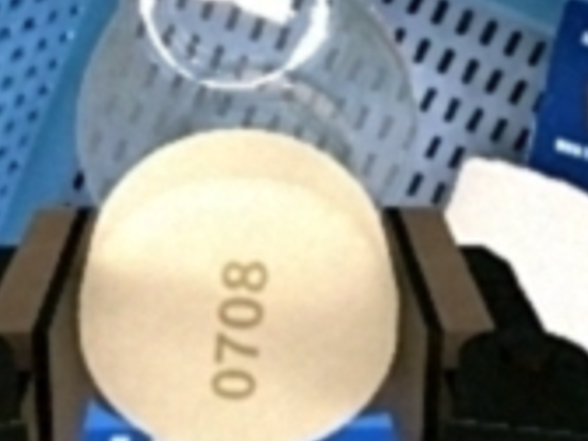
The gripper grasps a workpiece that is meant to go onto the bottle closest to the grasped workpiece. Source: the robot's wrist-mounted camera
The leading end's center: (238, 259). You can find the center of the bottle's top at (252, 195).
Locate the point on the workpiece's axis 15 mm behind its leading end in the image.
(239, 324)
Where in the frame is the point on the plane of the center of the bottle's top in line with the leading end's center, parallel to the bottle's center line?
(236, 177)
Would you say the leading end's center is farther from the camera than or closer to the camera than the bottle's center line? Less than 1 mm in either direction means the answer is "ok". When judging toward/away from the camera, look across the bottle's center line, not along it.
Closer
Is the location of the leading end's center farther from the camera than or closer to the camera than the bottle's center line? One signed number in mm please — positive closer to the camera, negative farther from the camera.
2.9
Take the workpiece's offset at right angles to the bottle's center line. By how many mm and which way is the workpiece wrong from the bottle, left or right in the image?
2.3 mm left
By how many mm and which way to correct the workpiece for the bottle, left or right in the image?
2.3 mm right
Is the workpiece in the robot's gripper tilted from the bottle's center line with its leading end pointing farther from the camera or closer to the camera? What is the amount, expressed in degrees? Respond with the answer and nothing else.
Closer, 7°
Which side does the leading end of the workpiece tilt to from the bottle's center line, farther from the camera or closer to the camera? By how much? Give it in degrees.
Closer, 7°
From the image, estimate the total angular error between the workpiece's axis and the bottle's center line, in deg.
7°
